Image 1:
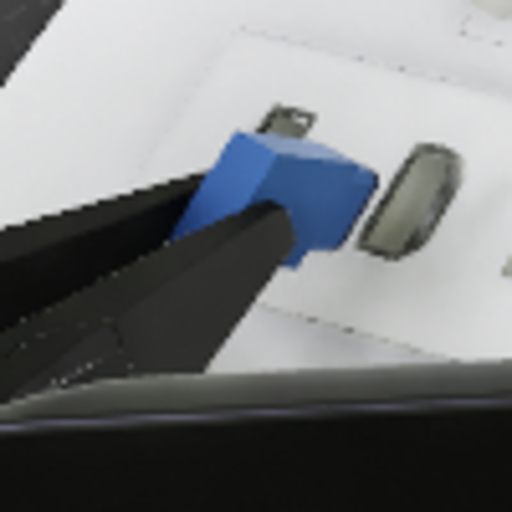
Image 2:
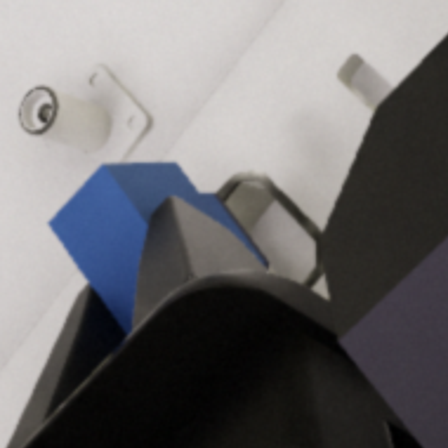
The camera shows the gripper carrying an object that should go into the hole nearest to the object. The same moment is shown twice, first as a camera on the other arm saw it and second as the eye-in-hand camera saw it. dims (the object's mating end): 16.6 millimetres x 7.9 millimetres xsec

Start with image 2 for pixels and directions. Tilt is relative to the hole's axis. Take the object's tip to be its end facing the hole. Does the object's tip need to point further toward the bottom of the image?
Yes
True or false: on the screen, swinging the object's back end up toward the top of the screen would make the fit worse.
False
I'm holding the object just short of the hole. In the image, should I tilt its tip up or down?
Down
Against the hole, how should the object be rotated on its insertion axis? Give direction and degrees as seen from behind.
Anticlockwise 10°
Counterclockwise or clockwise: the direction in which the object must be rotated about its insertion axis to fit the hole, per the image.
counterclockwise
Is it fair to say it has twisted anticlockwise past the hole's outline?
No
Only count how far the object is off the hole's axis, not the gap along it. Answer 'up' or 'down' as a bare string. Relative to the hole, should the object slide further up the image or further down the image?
up
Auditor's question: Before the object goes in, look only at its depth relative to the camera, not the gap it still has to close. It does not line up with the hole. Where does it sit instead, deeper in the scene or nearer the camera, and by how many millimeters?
Nearer the camera, 5.1 mm
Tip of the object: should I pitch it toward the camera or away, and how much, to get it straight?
Toward, 7°
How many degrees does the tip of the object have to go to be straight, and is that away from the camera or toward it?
7°, toward the camera
